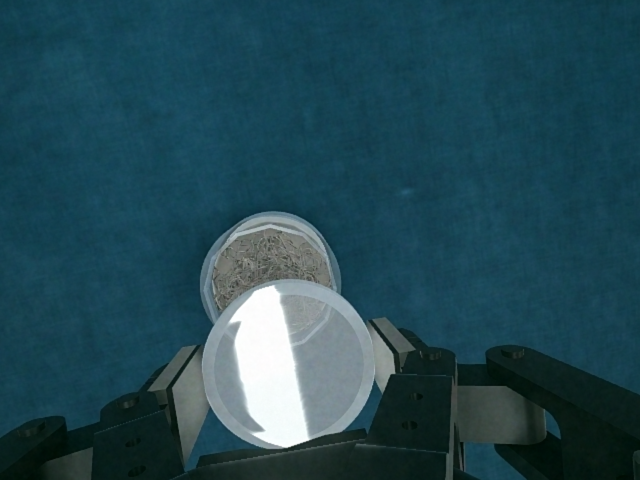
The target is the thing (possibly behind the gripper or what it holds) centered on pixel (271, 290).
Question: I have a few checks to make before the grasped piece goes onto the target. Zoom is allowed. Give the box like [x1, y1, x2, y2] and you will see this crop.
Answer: [70, 130, 420, 480]
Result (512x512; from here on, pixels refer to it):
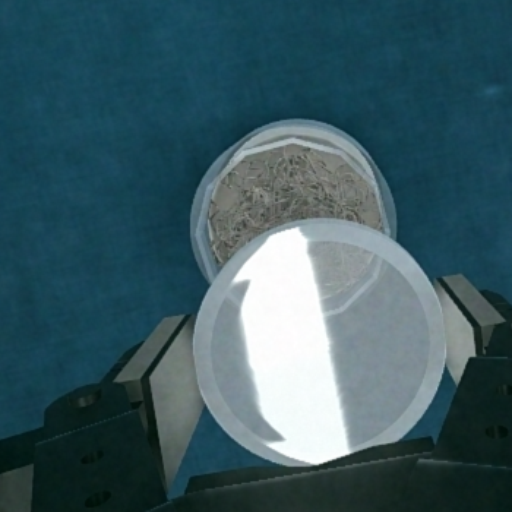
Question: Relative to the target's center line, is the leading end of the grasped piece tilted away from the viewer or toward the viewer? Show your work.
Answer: If it were straight, the grasped piece would be seen about 27° from end-on
It's seen about 22° from end-on
Its rear end leans 27 - 22 = 5° toward the viewer, so its leading end points away from the viewer
So: away
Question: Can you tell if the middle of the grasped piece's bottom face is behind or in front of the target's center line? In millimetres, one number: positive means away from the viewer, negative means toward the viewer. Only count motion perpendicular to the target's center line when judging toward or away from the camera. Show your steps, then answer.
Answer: Leading end at (321, 337), target at (294, 234)
Gap along the axis ≈ 20.5 mm
Pushed straight on, it lands at (321, 303)
Its miss has a component of 67.5 px away from the viewer
Scale that way ≈ 3.4 px/mm
Offset = 67.5 / 3.4 = 19.9 mm
So: +19.9
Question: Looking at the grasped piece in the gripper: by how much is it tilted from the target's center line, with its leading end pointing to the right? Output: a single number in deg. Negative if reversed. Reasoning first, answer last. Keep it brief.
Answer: Leading end at (321, 337)
10 mm back along its center line: (322, 354)
If it were straight, that would be at (321, 358)
The difference has a component of 0.2 px to the right
At about 4.34 px/mm, that's 0.2 / 4.34 = 0.0 mm
Its rear end leans asin(0.0 / 10) = 0° that way
So: 0
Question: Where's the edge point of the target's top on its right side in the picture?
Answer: (389, 239)
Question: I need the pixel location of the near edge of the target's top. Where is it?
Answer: (300, 138)
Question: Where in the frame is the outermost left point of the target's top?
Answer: (195, 228)
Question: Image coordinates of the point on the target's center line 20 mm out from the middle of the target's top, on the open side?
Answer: (290, 258)
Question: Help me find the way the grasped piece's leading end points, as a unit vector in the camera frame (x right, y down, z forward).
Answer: [-0.09, -0.08, 0.99]
